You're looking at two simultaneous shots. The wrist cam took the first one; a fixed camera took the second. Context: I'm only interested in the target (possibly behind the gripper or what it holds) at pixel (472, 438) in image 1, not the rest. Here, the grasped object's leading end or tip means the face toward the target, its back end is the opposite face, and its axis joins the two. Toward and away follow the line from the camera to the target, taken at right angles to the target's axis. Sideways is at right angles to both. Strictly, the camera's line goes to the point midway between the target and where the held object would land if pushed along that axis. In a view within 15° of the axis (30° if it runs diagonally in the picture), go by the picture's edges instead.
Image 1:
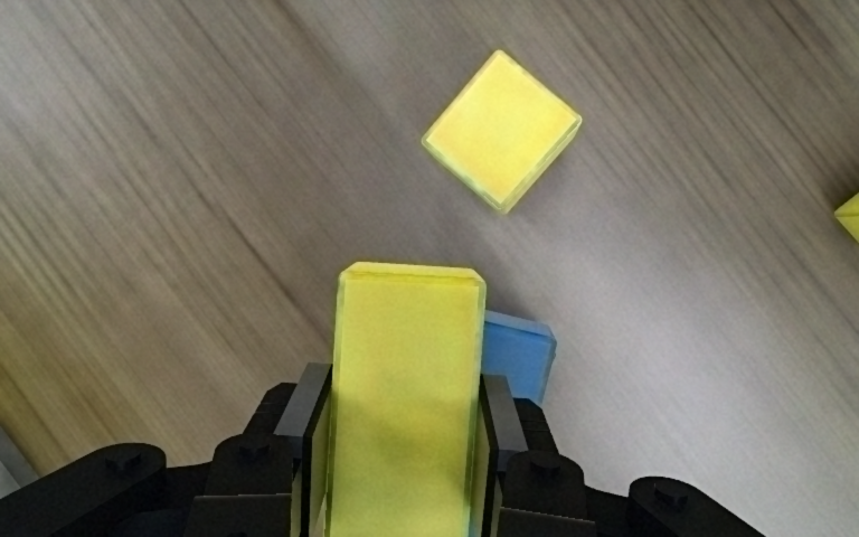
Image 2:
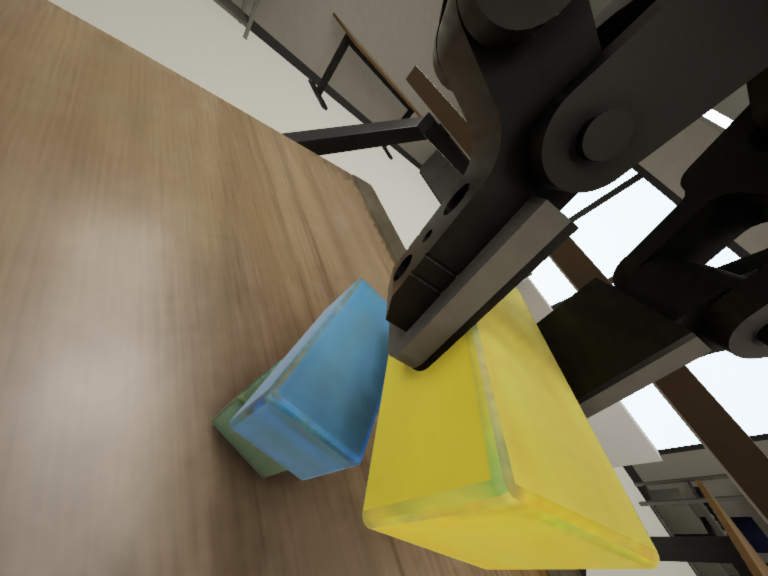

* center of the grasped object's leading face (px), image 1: [406, 393]
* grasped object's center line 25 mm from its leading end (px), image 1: [403, 423]
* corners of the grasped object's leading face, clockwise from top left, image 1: [352, 260], [477, 268], [458, 522], [336, 515]
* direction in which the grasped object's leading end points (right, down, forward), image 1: [-0.01, -0.07, 1.00]
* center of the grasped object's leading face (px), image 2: [428, 390]
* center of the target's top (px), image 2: [362, 345]
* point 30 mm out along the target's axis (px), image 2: [430, 298]
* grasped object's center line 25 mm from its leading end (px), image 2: [501, 345]
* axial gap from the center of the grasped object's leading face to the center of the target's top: 1.51 cm
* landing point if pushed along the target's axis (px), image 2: [391, 406]
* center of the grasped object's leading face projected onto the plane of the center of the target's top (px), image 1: [415, 380]

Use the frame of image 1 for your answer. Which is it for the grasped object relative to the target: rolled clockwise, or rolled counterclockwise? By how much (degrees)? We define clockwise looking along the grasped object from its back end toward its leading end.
counterclockwise, 8.6°

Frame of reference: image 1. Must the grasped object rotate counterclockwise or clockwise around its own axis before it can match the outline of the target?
clockwise

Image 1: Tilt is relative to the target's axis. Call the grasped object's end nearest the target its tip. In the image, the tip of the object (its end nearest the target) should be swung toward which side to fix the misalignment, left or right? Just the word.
right

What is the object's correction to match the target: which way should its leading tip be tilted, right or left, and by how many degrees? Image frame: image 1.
Right, 8.2 degrees

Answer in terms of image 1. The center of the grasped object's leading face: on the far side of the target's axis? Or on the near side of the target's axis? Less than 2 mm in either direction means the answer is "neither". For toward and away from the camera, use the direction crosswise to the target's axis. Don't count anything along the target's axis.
near side

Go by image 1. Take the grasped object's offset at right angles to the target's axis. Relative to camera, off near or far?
Near

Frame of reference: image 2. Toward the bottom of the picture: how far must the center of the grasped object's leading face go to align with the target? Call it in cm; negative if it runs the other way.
-2.09

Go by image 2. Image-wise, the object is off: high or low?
Low
